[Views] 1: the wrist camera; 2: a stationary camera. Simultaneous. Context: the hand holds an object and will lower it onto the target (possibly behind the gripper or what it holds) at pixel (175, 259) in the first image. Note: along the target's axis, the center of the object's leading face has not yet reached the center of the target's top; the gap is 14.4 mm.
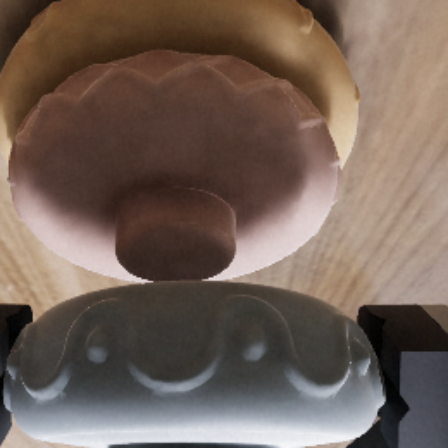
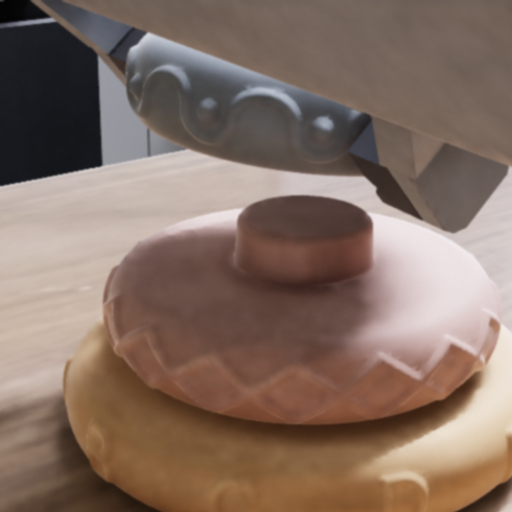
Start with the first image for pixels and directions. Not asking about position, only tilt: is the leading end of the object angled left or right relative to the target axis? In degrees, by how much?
Right, 1°
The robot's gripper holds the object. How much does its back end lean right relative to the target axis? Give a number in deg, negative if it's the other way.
-1
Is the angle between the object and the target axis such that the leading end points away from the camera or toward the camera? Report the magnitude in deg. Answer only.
Toward, 7°
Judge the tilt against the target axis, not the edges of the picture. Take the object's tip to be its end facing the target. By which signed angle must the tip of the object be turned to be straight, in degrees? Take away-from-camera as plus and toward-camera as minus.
+7°
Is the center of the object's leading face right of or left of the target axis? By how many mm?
Right, 3.1 mm
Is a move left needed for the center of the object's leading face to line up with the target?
Yes
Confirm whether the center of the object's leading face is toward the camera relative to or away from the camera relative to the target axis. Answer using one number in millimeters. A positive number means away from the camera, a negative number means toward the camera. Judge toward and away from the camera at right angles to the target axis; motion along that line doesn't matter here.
-2.0
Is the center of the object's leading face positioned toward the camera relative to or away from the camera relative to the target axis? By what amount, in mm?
Toward, 2.0 mm
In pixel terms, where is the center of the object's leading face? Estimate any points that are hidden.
(192, 325)
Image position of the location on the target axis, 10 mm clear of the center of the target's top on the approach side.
(175, 306)
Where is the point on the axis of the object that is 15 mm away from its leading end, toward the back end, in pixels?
(193, 424)
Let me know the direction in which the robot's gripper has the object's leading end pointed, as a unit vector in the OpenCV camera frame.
[0.00, -0.78, 0.63]
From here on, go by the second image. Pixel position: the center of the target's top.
(305, 215)
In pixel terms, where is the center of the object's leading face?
(288, 138)
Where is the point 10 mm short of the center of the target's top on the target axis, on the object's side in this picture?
(306, 164)
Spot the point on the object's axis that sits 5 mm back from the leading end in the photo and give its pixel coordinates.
(292, 112)
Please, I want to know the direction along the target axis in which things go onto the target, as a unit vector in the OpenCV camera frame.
[-0.03, 0.91, 0.41]
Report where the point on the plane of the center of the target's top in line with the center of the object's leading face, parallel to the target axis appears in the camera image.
(286, 212)
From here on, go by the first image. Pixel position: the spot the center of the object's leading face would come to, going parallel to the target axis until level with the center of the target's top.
(190, 254)
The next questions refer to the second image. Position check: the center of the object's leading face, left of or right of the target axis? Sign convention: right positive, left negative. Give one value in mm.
-3.5
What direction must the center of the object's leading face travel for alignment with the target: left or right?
Right
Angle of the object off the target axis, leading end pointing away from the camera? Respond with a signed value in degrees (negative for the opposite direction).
-4
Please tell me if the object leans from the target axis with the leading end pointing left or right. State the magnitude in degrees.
Left, 6°
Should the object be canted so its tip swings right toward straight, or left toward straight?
Right
